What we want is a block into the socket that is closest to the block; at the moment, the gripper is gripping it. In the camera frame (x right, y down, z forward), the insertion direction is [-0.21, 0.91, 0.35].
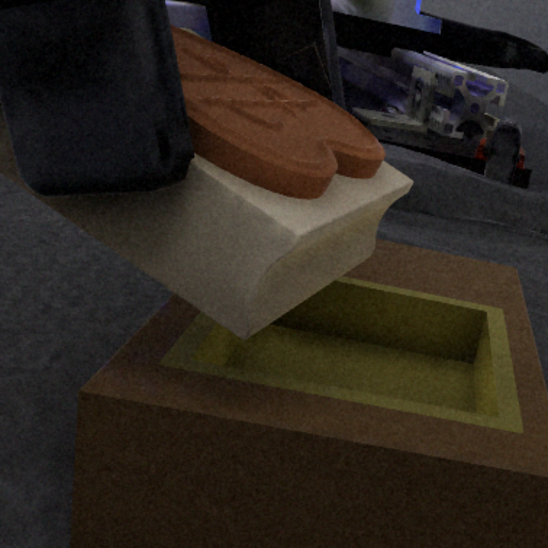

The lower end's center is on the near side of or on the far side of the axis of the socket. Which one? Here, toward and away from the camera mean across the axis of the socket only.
near side
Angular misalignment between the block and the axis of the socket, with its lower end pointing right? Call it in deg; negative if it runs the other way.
-18
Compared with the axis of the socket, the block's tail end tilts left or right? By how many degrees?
right, 18°
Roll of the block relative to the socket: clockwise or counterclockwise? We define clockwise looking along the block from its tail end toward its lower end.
clockwise
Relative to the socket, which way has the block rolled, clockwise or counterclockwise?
clockwise
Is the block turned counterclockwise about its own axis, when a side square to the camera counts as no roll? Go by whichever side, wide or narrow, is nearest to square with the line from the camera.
no
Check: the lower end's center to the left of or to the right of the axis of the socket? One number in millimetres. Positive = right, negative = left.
-33
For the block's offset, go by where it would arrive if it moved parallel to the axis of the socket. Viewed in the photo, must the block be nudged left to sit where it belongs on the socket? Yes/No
No
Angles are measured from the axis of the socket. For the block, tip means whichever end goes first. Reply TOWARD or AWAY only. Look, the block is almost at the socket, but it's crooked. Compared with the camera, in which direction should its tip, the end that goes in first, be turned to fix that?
TOWARD
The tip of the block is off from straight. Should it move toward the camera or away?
toward
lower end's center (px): (190, 205)
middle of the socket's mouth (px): (363, 331)
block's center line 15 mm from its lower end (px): (227, 126)
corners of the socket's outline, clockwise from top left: (259, 265), (486, 311), (499, 417), (190, 359)
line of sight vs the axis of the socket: 68°
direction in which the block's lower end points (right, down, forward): [-0.52, 0.77, 0.38]
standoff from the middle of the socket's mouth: 22 mm
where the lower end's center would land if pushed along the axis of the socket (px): (177, 329)
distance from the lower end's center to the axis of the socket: 35 mm
